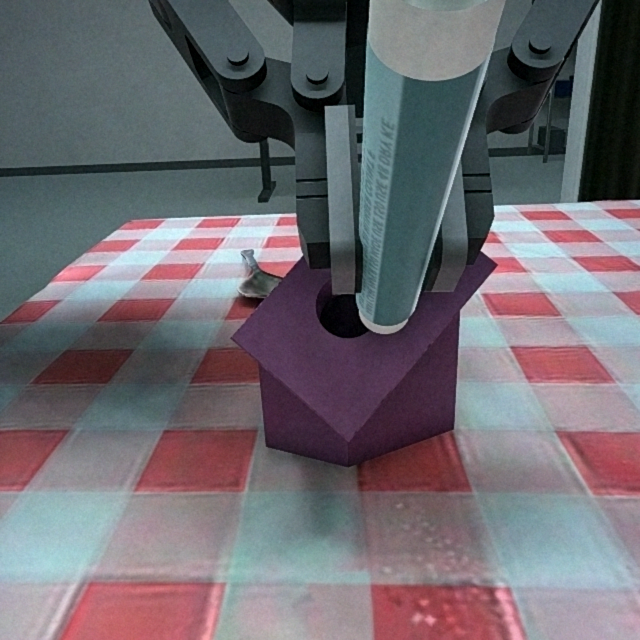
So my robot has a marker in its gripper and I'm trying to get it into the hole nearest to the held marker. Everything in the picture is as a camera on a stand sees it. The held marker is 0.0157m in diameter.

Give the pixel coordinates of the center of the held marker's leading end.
[384, 311]

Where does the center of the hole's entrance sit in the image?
[347, 306]

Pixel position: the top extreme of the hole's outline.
[347, 274]

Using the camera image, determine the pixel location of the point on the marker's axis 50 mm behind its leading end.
[399, 220]

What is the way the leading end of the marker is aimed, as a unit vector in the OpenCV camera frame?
[0.04, 0.35, 0.94]

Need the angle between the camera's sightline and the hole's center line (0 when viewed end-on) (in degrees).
8 deg

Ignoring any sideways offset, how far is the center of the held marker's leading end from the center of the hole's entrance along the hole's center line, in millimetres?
Unclear when looking along the axis: probably 0 to 9 mm. A side view would settle it.

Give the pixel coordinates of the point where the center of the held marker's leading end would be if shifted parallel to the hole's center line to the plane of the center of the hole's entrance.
[382, 313]

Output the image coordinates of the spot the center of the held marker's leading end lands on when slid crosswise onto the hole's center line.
[348, 303]

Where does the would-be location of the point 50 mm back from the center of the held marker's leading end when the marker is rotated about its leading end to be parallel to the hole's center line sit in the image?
[402, 276]

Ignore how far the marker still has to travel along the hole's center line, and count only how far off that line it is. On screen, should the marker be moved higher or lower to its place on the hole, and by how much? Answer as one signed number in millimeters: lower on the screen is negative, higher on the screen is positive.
+2.2 mm

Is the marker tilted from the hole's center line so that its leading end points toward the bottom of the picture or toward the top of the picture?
Down

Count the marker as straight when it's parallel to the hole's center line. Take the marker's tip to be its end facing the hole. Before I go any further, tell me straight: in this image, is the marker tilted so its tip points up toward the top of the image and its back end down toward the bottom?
No

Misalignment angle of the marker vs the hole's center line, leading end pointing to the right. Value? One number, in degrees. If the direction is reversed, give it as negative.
0

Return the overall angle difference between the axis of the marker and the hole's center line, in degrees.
13 deg

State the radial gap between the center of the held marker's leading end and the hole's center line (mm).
10.2 mm
